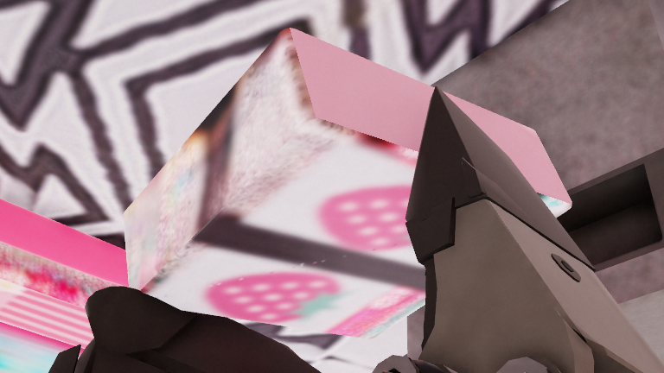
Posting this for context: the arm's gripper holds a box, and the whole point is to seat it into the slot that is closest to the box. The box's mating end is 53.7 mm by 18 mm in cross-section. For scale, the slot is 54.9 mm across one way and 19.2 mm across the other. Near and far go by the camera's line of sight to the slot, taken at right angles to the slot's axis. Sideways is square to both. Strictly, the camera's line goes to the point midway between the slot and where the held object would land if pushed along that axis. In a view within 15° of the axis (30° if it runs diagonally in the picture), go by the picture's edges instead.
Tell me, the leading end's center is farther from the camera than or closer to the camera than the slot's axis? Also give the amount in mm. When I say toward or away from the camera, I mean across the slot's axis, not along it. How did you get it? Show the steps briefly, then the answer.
Leading end at x=450, y=242, slot at x=537, y=246
Gap along the axis ≈ 26.8 mm
Pushed straight in, it lands at x=525, y=290
Its miss has a component of 15.0 px closer to the camera
Scale that way ≈ 3.49 px/mm
Offset = 15.0 / 3.49 = 4.3 mm
Final answer: Closer, 4.3 mm

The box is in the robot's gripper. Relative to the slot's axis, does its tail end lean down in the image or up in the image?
Down

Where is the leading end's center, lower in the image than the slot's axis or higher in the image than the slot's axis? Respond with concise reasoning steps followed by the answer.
Leading end at x=450, y=242, slot at x=537, y=246
Gap along the axis ≈ 26.8 mm
Pushed straight in, it lands at x=525, y=290
Its miss has a component of 42.6 px down in the image
Scale that way ≈ 4.46 px/mm
Offset = 42.6 / 4.46 = 9.6 mm
Final answer: Lower

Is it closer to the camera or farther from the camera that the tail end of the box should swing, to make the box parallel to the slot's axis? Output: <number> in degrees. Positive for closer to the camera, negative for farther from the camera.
-8

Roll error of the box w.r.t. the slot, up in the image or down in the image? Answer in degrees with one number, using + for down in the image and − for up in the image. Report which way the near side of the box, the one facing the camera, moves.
-11
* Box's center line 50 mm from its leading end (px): x=259, y=174
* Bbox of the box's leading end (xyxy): [351, 131, 576, 341]
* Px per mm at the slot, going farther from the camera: 3.4
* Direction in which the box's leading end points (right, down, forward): [0.71, 0.27, 0.65]
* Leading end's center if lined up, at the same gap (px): x=464, y=195
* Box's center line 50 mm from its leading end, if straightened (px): x=262, y=123
